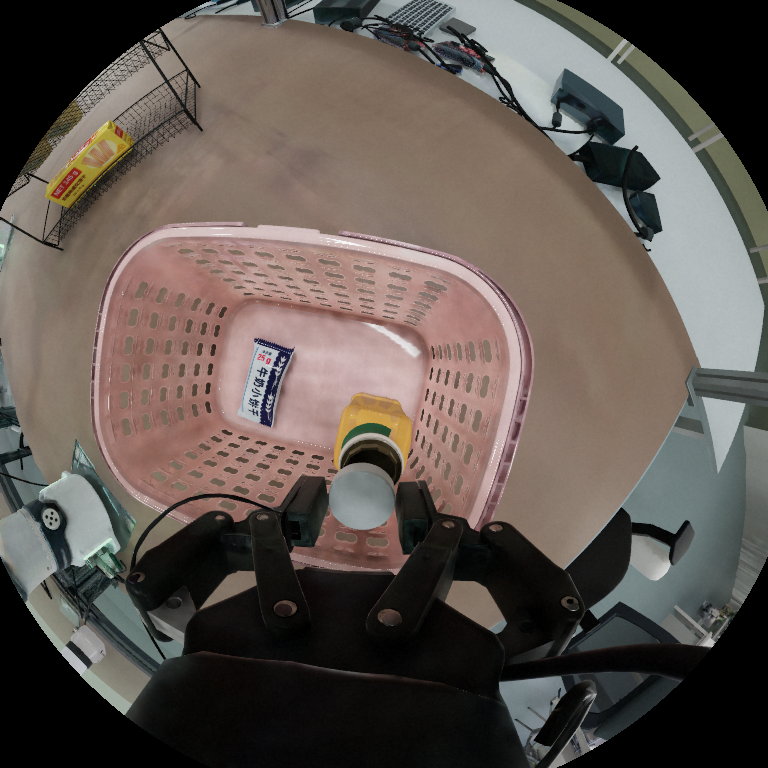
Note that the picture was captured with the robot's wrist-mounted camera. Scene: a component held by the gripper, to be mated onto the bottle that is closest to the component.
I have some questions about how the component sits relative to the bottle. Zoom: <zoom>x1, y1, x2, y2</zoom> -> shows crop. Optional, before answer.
<zoom>300, 430, 430, 560</zoom>
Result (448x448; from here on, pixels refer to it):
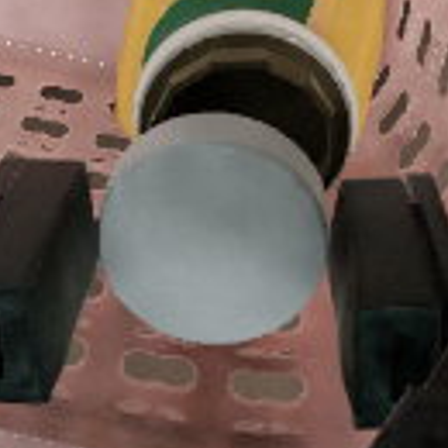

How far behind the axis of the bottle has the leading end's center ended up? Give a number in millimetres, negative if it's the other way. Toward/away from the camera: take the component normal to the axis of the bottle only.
12

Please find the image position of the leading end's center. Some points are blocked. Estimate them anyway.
(215, 217)

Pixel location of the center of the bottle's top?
(243, 149)

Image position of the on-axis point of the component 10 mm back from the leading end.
(212, 241)

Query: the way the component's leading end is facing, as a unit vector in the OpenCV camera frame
[-0.02, -0.05, 1.00]

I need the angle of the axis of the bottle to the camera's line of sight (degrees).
22

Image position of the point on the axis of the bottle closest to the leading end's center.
(243, 156)

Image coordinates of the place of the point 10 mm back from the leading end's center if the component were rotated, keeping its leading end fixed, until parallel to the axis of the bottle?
(212, 243)

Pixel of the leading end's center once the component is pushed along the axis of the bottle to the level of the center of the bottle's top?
(216, 209)
